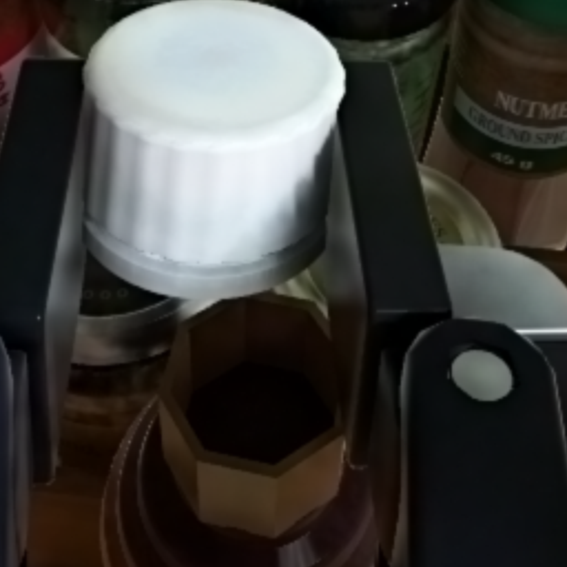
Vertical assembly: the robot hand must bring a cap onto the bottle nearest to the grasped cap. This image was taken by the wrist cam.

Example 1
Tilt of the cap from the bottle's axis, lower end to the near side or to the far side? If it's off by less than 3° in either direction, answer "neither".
near side

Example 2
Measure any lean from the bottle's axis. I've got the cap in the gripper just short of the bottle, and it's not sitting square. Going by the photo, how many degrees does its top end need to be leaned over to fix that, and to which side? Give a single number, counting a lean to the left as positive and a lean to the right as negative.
3°

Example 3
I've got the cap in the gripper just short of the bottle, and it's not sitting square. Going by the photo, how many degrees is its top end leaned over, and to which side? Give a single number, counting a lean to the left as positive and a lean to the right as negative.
-3°

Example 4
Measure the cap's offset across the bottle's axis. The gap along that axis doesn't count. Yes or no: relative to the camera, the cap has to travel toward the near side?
Yes

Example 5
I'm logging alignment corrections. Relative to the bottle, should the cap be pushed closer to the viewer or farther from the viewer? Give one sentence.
It should be pushed closer to the viewer.

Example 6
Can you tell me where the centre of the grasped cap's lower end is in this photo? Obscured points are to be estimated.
[208, 201]

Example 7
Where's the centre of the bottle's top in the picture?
[258, 374]

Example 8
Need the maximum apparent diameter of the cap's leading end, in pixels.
265 px

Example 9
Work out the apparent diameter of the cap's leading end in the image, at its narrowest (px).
181 px

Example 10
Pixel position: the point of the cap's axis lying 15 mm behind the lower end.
[213, 93]

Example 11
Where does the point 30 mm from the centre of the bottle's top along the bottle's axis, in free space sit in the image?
[260, 230]

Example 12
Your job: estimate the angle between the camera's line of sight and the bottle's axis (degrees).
28°

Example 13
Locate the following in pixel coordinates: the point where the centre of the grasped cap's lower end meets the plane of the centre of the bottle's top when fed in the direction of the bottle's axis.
[211, 320]
